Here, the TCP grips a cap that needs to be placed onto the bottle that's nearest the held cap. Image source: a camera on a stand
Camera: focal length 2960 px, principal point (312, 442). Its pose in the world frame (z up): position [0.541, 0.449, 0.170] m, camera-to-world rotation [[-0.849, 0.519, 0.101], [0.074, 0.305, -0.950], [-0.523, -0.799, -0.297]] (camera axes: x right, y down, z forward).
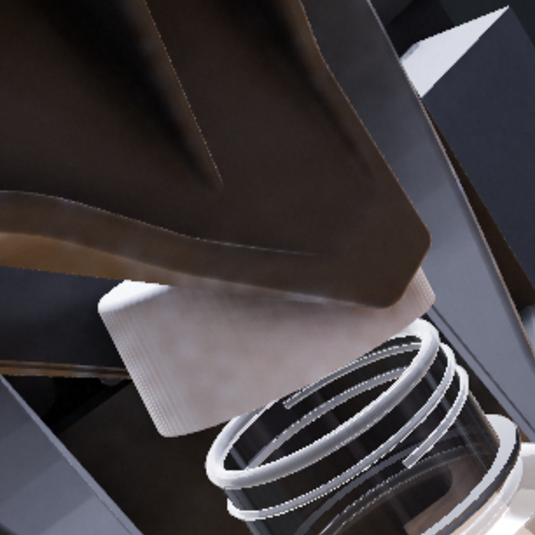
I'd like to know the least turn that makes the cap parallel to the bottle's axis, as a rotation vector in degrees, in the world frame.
[-8, 6, 0]

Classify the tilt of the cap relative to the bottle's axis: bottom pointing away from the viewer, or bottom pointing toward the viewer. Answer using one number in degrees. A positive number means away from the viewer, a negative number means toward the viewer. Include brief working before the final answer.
If it were straight, the cap would be seen about 74° from end-on
It's seen about 82° from end-on
Its top leans 82 - 74 = 8° away from the viewer, so its bottom points toward the viewer
Answer: -8

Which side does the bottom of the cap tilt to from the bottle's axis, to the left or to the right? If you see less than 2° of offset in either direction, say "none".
left

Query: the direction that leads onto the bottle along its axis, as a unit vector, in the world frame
[0.00, 0.00, -1.00]

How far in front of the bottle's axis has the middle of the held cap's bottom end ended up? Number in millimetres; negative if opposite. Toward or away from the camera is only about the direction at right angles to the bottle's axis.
-0.7

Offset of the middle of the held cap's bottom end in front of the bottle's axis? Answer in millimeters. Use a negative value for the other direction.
-0.7
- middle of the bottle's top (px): (316, 394)
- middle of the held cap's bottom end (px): (298, 369)
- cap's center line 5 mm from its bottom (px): (279, 332)
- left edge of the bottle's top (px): (202, 469)
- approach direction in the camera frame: [0.52, 0.80, 0.30]
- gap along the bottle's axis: 3.8 mm
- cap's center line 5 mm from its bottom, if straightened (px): (276, 335)
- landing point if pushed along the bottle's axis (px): (314, 394)
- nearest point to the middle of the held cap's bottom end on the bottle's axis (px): (300, 369)
